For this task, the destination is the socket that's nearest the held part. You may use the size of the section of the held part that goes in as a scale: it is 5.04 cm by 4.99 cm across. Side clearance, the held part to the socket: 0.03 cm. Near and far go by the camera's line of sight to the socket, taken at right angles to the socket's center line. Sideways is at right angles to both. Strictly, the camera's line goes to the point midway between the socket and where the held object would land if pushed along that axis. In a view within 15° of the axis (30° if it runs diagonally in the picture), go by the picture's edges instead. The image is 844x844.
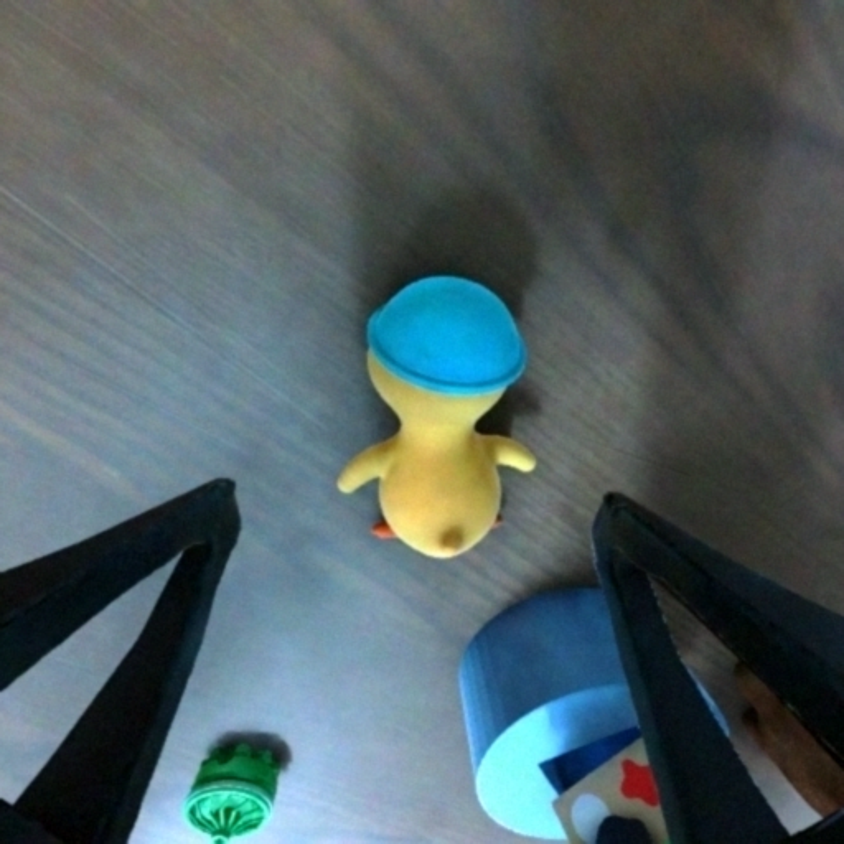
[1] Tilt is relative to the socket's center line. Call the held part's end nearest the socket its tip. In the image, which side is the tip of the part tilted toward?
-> Left
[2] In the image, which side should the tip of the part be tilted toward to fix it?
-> Right
